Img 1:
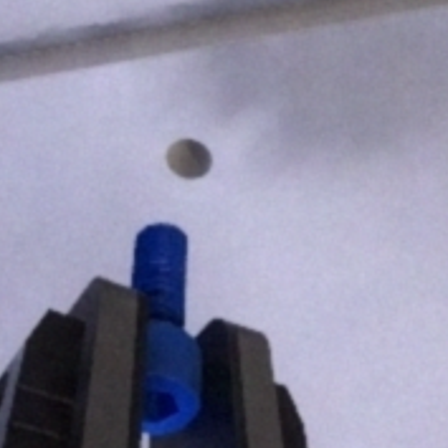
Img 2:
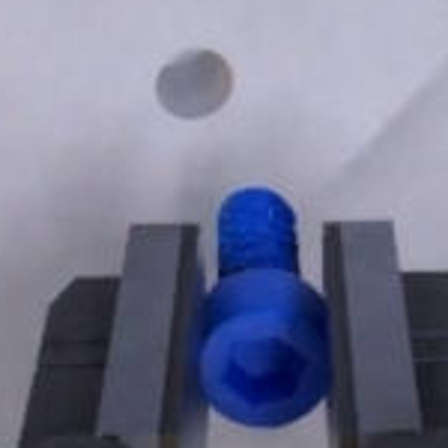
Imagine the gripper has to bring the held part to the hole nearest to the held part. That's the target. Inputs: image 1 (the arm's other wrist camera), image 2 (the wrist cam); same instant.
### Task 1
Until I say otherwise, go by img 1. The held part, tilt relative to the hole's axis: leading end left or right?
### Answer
left
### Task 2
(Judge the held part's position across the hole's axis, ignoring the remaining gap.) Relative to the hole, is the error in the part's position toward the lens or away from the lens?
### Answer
Toward the lens
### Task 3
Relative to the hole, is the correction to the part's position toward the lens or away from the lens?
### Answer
Away from the lens
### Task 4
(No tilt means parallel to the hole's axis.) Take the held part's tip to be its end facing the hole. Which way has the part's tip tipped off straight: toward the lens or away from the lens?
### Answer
Toward the lens, by 5°.
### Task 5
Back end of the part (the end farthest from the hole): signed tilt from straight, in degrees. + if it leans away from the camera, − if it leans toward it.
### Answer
5°
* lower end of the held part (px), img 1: x=161, y=239
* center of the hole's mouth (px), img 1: x=188, y=159
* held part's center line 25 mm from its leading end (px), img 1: x=150, y=383
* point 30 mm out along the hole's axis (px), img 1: x=157, y=264
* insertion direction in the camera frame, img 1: [0.15, -0.40, 0.91]
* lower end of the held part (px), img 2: x=256, y=221
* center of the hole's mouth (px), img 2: x=195, y=84
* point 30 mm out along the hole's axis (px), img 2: x=249, y=216
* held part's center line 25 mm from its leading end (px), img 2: x=265, y=350
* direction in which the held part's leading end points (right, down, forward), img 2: [-0.04, -0.35, 0.94]
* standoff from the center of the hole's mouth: 27.2 mm
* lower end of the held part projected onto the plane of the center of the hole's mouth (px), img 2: x=206, y=101
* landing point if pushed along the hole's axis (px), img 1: x=189, y=147
